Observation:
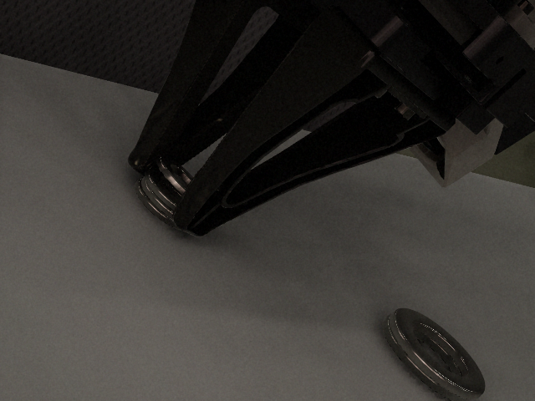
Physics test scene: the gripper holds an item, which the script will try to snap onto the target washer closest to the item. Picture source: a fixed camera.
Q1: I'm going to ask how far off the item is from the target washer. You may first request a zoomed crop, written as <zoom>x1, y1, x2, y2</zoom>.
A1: <zoom>110, 140, 240, 270</zoom>
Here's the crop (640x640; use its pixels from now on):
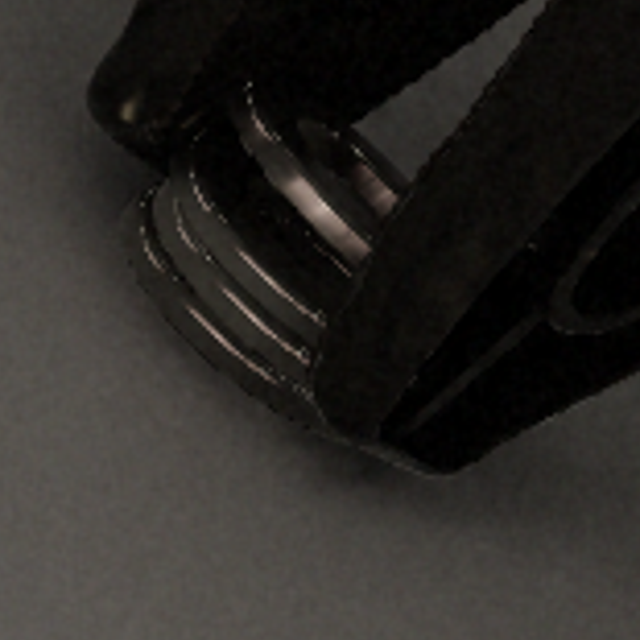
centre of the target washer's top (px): (330, 241)
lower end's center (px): (347, 213)
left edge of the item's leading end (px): (221, 87)
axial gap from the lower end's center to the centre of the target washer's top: 2.0 mm
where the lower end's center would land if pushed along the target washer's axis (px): (325, 240)
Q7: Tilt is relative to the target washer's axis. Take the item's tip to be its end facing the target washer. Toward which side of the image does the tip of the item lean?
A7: Left
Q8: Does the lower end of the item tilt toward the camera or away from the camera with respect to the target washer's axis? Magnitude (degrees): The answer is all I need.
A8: toward, 8°
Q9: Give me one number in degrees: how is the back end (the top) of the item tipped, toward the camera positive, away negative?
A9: -8°
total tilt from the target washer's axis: 10°
